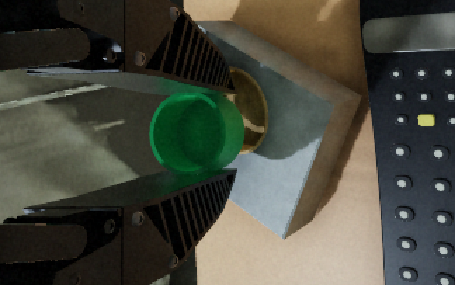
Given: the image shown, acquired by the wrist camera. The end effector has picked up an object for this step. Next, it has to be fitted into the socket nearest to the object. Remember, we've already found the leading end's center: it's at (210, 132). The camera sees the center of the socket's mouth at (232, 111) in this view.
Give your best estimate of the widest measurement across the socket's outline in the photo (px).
83 px
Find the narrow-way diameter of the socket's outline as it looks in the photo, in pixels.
61 px
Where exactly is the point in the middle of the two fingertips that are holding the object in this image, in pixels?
(205, 132)
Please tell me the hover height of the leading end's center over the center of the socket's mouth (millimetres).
6 mm
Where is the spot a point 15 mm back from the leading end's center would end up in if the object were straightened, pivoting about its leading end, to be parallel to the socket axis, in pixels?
(178, 141)
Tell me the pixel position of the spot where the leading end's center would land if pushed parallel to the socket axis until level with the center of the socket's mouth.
(221, 128)
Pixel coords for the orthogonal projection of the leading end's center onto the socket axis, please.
(221, 113)
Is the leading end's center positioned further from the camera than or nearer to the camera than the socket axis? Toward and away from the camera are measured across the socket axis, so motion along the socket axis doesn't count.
further
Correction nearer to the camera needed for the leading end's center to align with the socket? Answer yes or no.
yes
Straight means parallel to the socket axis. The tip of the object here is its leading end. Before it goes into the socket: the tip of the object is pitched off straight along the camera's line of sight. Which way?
Away from the lens
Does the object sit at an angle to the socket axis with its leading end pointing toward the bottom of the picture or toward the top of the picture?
down
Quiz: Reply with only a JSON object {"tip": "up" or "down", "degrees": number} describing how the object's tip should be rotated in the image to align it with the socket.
{"tip": "up", "degrees": 8}
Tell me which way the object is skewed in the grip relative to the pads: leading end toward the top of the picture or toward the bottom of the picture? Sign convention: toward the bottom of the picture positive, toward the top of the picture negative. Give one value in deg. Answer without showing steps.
0
